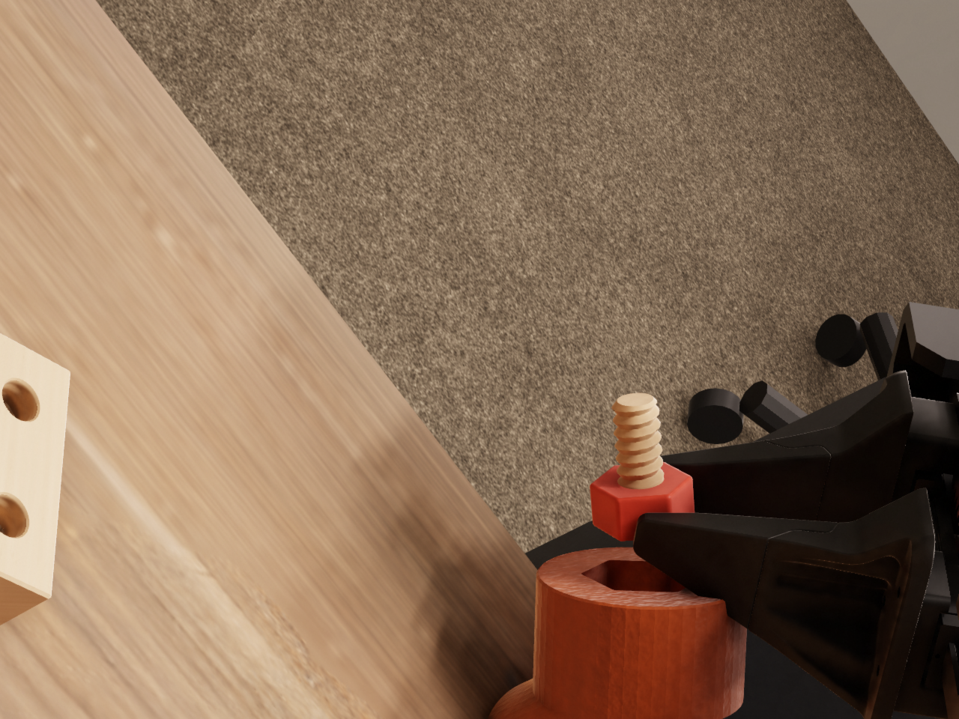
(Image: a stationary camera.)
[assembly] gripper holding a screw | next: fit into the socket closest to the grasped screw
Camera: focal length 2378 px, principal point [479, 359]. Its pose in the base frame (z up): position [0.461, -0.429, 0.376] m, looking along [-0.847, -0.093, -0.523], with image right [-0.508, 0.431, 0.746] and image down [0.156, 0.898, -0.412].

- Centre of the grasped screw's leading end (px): [643, 522]
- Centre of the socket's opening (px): [642, 575]
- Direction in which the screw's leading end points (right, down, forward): [0.09, 0.94, 0.34]
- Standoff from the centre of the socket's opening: 14.8 mm
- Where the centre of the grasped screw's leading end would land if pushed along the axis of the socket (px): [641, 575]
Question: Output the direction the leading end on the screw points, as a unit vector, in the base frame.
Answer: [-0.19, 0.85, -0.50]
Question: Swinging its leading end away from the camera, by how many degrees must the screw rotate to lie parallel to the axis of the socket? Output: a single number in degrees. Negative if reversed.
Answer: -9
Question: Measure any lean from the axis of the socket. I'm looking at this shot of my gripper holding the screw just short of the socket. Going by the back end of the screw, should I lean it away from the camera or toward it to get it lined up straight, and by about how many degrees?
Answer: Away from the camera, 9°
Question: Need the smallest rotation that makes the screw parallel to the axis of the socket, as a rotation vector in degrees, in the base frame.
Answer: [-1, -6, -9]
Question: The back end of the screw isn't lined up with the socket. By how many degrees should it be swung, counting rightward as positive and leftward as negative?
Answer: +6°
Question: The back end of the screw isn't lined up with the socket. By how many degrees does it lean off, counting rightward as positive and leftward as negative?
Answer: -6°
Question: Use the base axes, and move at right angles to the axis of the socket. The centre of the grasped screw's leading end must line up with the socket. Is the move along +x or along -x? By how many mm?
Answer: 0.1 mm +x
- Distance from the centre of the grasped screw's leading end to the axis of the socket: 0.3 mm
